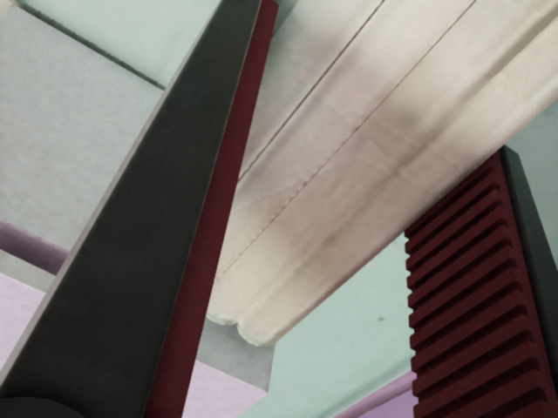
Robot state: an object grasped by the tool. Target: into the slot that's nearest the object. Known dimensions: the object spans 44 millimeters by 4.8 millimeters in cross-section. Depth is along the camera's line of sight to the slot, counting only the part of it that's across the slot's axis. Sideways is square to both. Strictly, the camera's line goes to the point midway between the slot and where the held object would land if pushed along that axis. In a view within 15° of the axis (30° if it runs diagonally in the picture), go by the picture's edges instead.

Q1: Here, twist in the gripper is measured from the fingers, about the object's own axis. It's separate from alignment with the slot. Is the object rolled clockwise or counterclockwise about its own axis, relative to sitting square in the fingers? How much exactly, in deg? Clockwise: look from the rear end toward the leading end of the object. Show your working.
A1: Across its leading end, its midline runs from (113, 247) to (260, 344)
Square in the fingers, that would run from (107, 258) to (263, 331)
So it's rolled about 11° clockwise
Answer: Clockwise, 11°
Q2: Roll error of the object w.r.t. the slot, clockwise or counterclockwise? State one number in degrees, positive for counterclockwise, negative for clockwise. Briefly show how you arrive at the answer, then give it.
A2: Across its leading end, its midline runs from (113, 247) to (260, 344)
Matched to the slot, that would run from (107, 257) to (263, 332)
So it's rolled about 10° clockwise
Answer: -10
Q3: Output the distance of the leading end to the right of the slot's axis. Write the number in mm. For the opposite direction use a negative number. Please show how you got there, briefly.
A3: Leading end at (188, 296), slot at (85, 274)
Gap along the axis ≈ 12.8 mm
Pushed straight in, it lands at (165, 321)
Its miss has a component of 91.5 px right
Scale that way ≈ 4.22 px/mm
Offset = 91.5 / 4.22 = 21.7 mm
Answer: 21.7
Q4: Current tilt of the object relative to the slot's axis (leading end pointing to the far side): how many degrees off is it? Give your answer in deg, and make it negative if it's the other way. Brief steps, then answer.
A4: If it were straight, the object would be seen about 40° from end-on
It's seen about 42° from end-on
Its rear end leans 42 - 40 = 2° to the far side, so its leading end points to the near side
Answer: -2
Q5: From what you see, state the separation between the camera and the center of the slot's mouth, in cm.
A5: 15.7 cm
